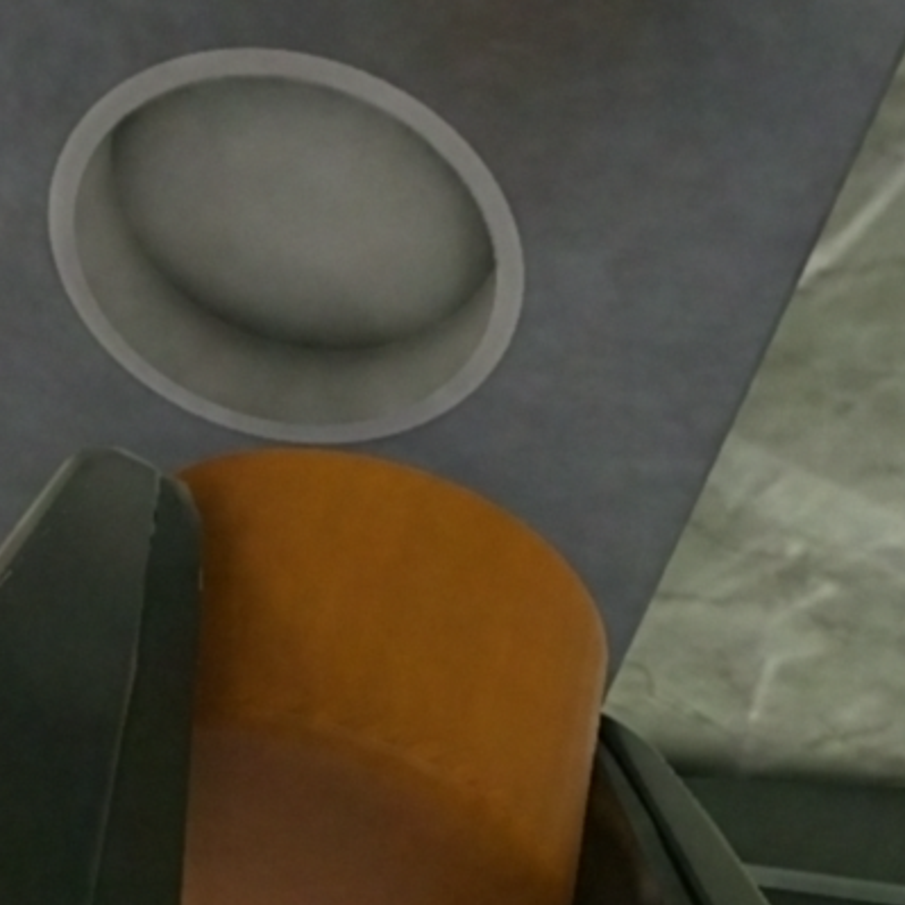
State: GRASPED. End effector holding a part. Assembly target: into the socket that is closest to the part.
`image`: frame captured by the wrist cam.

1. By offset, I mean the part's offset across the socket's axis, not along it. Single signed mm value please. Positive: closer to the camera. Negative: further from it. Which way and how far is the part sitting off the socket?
2.8
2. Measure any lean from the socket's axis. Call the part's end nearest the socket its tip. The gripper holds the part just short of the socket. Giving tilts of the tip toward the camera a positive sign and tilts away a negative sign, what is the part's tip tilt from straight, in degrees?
+3°
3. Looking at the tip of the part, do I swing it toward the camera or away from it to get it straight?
Away
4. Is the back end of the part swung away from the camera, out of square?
Yes
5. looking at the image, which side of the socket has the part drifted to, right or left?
right
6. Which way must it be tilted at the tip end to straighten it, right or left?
left
